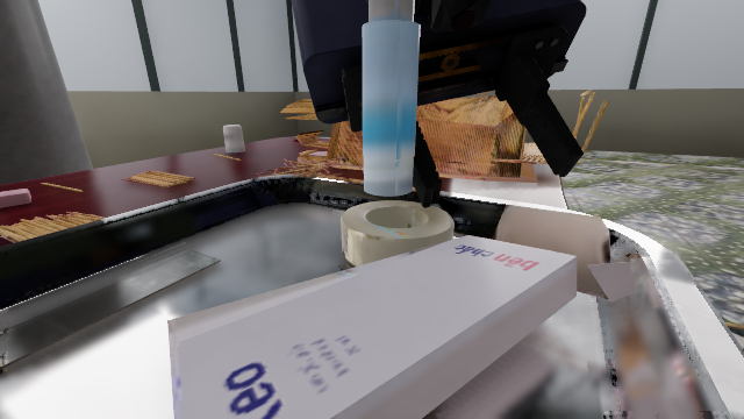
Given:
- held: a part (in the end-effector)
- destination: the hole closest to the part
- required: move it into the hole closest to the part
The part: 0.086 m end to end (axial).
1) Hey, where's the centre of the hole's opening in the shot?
(396, 216)

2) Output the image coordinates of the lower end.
(388, 189)

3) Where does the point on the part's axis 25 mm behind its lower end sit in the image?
(389, 130)

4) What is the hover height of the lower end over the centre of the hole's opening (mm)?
11.6

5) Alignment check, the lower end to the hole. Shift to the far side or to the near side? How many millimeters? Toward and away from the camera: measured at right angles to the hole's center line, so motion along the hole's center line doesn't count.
3.0 mm to the near side

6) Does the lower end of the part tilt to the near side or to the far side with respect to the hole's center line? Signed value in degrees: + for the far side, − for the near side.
-0.1

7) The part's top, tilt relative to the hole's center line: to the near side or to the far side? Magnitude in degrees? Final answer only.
0.1° to the far side

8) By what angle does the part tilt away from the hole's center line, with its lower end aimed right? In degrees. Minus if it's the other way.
-0.4

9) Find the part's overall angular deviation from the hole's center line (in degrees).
0.4
